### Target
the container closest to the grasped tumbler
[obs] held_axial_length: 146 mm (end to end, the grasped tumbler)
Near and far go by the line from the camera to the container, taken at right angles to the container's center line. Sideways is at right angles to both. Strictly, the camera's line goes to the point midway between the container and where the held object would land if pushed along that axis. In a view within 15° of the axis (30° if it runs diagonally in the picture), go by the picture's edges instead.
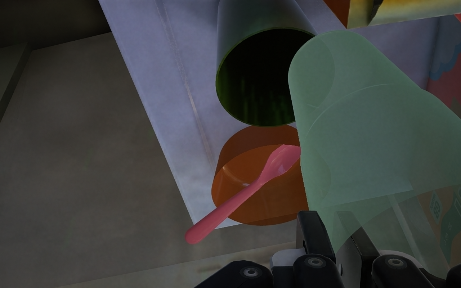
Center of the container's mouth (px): (275, 81)
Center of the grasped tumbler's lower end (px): (331, 71)
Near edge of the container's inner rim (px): (255, 33)
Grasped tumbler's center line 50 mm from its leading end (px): (356, 116)
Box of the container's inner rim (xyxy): [217, 28, 333, 125]
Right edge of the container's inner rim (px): (331, 59)
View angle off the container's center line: 36.7 degrees
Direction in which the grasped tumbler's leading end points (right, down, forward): [-0.07, -0.59, 0.81]
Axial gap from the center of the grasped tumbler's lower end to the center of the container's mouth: 17 mm
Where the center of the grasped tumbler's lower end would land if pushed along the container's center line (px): (324, 56)
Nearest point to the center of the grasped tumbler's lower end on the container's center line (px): (279, 96)
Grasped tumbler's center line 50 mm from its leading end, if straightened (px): (356, 125)
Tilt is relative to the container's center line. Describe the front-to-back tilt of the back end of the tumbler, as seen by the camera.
Leaning toward the camera
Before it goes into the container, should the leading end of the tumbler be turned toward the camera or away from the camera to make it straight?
toward
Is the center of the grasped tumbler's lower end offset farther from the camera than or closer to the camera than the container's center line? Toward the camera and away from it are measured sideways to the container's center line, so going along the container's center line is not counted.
Closer
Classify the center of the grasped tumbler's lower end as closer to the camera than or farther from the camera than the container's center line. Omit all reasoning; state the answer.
Closer
